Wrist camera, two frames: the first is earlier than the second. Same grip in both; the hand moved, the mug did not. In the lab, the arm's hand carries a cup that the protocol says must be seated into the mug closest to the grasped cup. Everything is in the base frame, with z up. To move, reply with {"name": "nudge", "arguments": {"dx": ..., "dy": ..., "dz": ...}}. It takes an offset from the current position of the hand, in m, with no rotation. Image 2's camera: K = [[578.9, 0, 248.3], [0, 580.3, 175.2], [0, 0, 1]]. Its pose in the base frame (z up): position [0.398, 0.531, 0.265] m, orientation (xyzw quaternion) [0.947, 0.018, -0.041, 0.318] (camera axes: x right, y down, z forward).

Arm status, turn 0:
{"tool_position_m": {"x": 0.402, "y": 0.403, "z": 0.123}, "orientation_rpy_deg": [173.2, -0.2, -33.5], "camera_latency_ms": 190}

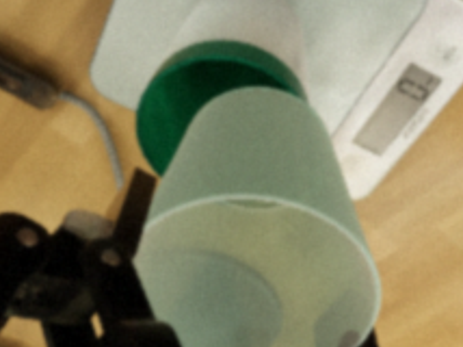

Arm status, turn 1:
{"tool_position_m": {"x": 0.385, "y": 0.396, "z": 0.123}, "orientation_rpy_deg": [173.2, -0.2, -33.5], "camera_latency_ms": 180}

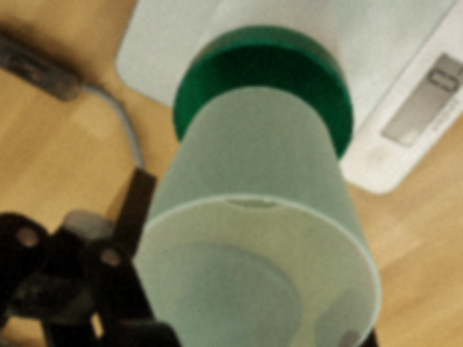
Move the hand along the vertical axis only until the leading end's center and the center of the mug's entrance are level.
{"name": "nudge", "arguments": {"dx": 0.000, "dy": 0.000, "dz": -0.009}}
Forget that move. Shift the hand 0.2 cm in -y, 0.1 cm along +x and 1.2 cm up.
{"name": "nudge", "arguments": {"dx": 0.001, "dy": -0.002, "dz": 0.012}}
